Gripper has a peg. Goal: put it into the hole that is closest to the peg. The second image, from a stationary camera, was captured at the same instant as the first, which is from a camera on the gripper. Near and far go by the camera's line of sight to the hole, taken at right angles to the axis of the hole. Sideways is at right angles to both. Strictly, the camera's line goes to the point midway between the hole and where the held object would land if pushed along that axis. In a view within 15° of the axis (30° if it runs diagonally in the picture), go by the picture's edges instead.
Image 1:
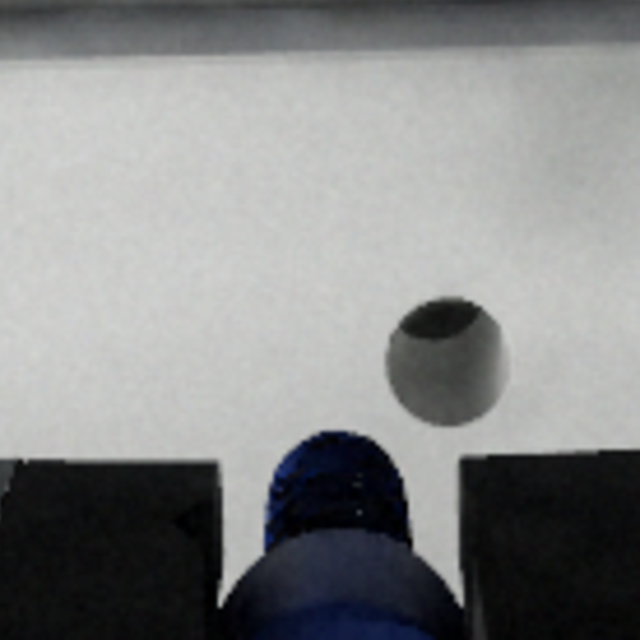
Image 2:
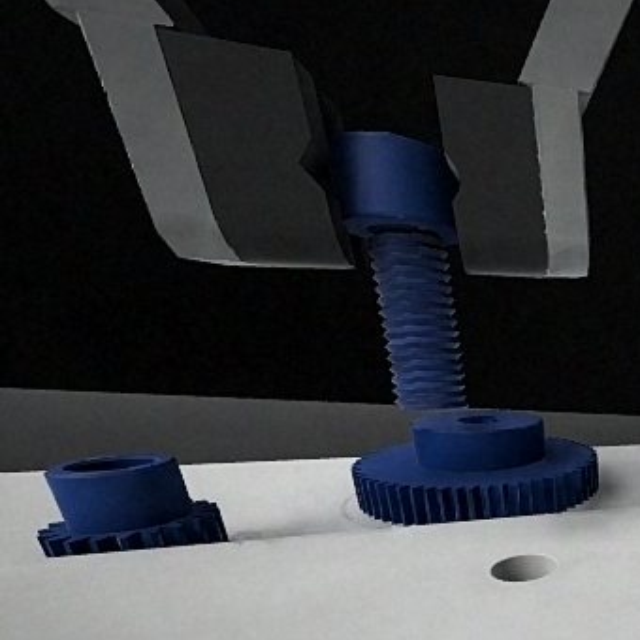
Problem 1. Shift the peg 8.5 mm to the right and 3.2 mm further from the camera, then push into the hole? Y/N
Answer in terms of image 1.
No. Swing the peg's tail end 7° further from the camera, pivoting on its leading end. Then make that move, and push it straight in.
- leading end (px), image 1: (336, 502)
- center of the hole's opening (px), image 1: (449, 362)
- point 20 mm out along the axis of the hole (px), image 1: (481, 510)
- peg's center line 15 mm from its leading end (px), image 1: (339, 620)
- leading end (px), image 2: (433, 408)
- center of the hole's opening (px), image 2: (524, 566)
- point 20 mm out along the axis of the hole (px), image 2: (510, 431)
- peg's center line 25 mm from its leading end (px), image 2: (399, 189)
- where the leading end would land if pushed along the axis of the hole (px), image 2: (458, 568)
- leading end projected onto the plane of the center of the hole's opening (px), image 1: (327, 335)
